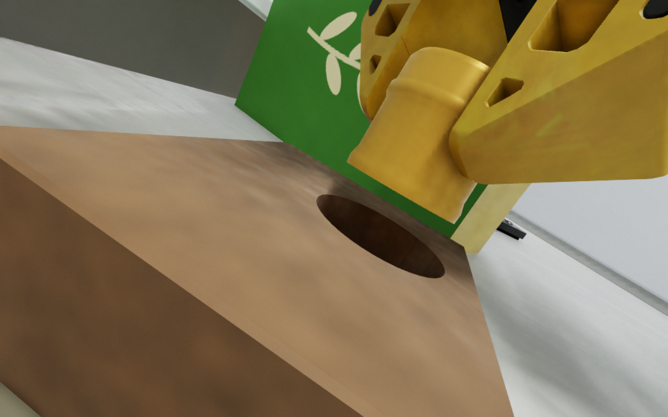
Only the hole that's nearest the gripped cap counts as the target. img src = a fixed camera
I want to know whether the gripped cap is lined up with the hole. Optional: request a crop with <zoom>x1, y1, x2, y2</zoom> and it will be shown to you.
<zoom>240, 70, 560, 390</zoom>
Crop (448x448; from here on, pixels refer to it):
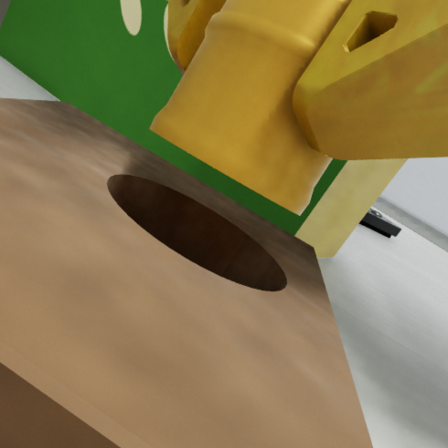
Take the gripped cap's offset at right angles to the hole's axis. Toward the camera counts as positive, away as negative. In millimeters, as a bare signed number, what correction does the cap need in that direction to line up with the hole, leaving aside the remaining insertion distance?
9
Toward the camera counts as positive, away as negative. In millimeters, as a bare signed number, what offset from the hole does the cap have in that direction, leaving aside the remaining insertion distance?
-9
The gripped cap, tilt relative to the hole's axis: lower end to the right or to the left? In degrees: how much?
0.0 degrees
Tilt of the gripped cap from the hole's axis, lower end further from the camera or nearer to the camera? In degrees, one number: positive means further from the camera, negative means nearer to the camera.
-7.1
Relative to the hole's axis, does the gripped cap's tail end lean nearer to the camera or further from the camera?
further
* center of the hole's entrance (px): [197, 226]
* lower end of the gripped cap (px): [223, 170]
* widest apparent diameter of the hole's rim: 207 px
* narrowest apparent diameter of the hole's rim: 55 px
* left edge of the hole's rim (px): [112, 175]
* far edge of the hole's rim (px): [208, 207]
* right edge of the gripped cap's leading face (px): [299, 215]
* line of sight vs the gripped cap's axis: 88.9 degrees
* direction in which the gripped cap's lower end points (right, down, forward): [-0.49, 0.86, 0.15]
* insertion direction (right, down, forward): [-0.47, 0.84, 0.27]
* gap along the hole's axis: 10 mm
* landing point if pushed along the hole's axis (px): [197, 212]
